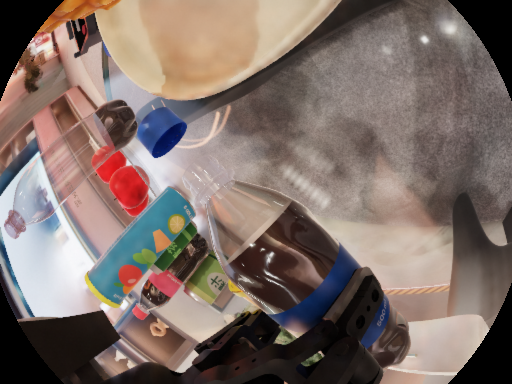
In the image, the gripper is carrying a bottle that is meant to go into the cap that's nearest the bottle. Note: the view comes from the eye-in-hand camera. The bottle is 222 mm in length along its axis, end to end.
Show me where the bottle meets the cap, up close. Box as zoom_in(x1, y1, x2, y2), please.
zoom_in(80, 60, 300, 280)
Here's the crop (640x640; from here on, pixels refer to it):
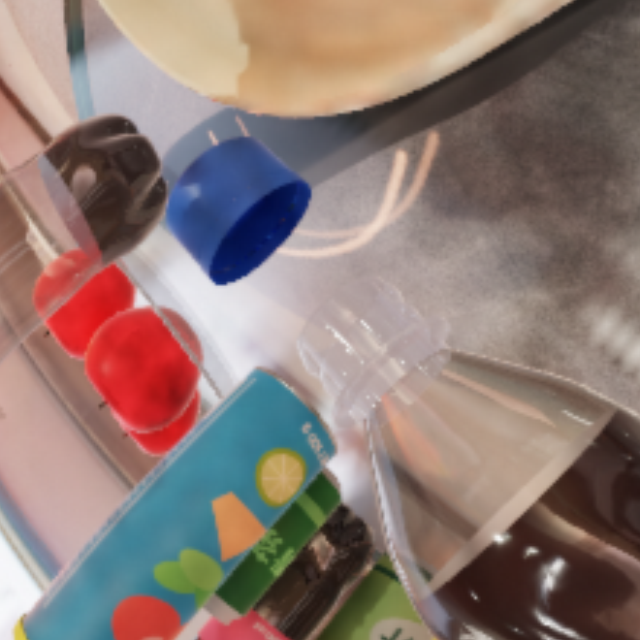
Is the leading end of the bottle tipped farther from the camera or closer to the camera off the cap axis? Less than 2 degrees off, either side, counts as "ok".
Farther
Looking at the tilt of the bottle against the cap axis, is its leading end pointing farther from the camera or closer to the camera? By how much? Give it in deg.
Farther, 14 degrees
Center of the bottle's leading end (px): [340, 317]
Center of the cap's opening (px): [250, 223]
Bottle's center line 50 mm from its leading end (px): [495, 483]
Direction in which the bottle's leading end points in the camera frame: [-0.70, -0.71, 0.10]
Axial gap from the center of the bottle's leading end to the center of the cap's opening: 31 mm
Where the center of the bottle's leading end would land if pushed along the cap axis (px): [251, 228]
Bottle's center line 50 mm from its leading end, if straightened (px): [500, 469]
